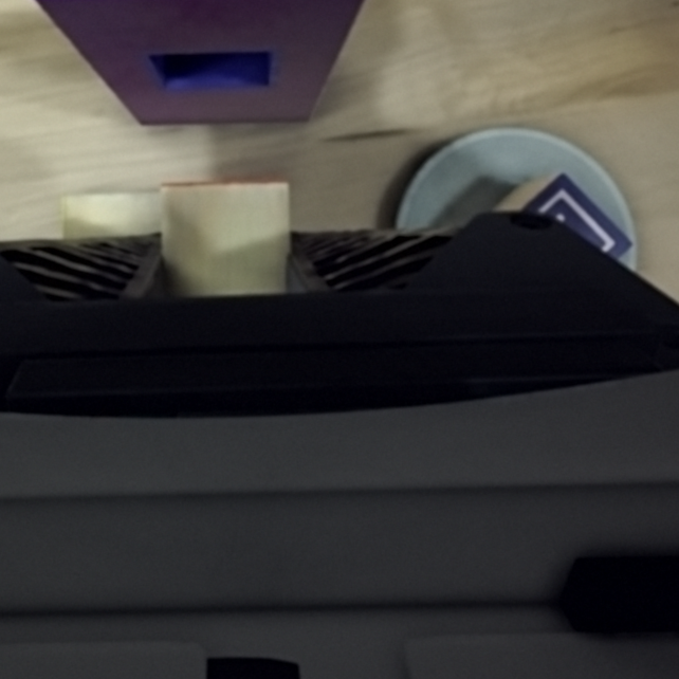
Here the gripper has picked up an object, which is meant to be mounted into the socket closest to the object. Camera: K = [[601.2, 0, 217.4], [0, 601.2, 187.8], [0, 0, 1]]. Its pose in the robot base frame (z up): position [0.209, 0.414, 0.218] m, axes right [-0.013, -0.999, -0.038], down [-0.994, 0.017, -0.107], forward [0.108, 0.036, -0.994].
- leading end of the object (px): [224, 186]
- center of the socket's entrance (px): [214, 71]
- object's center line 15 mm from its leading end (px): [226, 246]
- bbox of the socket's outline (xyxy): [147, 51, 273, 88]
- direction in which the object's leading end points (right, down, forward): [-0.03, -1.00, 0.09]
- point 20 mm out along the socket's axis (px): [214, 147]
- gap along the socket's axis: 31 mm
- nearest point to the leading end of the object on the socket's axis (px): [215, 188]
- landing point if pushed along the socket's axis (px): [222, 67]
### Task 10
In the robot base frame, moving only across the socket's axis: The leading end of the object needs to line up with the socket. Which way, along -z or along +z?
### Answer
-z
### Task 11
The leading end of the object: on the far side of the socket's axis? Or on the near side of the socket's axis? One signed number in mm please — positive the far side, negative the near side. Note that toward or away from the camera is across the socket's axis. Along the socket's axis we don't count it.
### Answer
-3
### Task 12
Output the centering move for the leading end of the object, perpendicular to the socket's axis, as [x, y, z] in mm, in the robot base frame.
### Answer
[0.0, 2.4, -3.2]
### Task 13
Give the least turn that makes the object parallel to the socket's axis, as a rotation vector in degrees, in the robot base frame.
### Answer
[0, 1, -1]
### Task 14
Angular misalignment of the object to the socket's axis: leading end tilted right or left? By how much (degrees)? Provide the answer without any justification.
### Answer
1° left
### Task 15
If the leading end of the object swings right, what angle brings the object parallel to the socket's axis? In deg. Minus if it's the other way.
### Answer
+1
